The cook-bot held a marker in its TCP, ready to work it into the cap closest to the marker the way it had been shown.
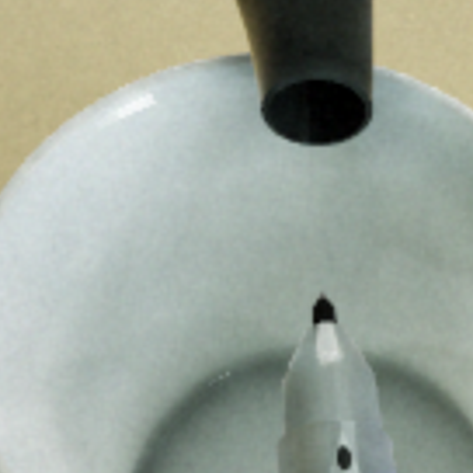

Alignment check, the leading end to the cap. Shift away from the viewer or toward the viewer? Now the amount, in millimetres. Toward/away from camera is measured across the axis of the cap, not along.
Away, 2.6 mm
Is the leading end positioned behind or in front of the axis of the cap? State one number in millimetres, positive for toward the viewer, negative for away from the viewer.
2.6
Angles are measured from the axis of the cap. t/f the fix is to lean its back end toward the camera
false
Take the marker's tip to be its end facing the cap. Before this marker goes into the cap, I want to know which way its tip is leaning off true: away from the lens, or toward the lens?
Away from the lens
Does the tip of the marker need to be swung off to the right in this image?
Yes.
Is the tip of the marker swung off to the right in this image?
No.
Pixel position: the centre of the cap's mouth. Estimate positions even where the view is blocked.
(317, 112)
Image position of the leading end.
(322, 291)
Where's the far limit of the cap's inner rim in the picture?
(318, 143)
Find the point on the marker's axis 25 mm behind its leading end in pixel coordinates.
(334, 455)
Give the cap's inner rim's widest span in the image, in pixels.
97 px
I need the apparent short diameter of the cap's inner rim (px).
63 px
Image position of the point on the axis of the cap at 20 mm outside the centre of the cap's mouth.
(319, 234)
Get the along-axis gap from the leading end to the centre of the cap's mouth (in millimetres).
30.5 mm
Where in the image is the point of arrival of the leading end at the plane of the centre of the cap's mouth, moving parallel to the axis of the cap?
(318, 100)
